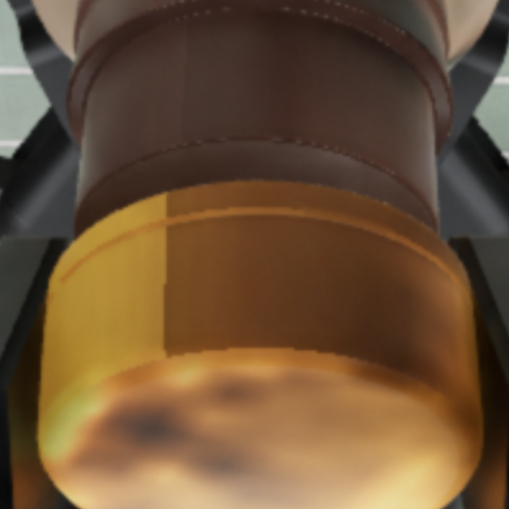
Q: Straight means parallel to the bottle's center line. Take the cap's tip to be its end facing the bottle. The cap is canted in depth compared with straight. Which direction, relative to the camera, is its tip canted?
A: Away from the camera

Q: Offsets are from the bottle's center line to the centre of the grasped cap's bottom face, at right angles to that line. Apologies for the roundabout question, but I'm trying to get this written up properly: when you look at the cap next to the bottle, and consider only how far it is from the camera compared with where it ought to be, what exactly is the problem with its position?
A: It's too far from the camera
